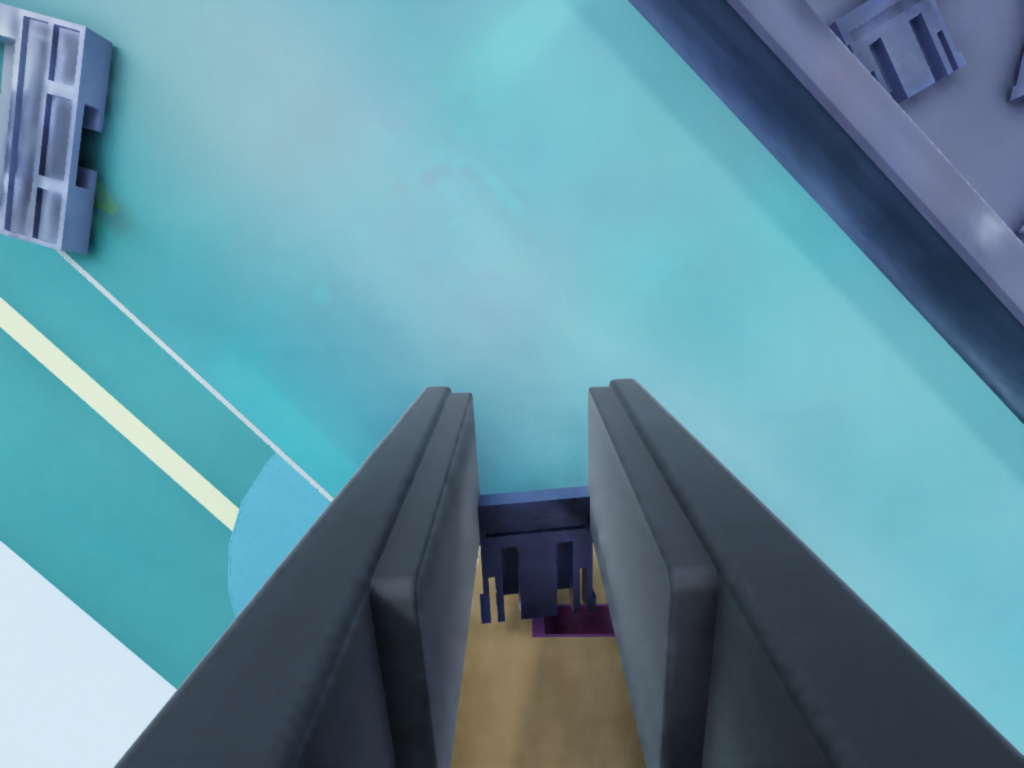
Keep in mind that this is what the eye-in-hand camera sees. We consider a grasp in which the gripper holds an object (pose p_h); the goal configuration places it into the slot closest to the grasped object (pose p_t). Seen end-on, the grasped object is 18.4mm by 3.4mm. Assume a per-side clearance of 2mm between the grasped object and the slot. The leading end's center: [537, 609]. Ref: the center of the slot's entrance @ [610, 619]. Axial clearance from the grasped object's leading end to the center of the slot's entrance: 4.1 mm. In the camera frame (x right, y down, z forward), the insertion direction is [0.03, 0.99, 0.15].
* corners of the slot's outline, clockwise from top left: [543, 606], [671, 605], [684, 633], [544, 634]
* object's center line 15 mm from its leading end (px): [535, 528]
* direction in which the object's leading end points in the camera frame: [0.04, 0.96, 0.27]
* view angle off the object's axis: 49.4 degrees
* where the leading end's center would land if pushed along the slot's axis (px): [538, 633]
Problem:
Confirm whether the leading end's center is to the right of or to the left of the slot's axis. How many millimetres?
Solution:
12.0 mm left
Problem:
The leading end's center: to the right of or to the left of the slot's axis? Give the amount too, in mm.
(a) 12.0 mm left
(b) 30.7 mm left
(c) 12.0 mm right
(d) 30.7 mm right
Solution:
a
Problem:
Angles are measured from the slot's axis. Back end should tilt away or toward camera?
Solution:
away
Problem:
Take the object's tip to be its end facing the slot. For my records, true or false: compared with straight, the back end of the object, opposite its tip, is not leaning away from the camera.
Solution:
True
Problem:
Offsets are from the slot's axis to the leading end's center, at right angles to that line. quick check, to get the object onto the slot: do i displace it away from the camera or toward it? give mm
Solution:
away from the camera, 4.4 mm
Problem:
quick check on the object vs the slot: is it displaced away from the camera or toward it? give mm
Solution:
toward the camera, 4.4 mm
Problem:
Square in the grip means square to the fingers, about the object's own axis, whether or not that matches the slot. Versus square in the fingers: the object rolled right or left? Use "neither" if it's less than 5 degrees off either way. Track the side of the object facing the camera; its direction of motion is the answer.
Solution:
right
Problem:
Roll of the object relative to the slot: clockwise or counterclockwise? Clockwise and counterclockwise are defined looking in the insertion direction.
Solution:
counterclockwise
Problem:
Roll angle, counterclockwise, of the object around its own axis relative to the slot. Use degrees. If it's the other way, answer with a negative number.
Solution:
7.7
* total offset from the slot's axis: 12.8 mm
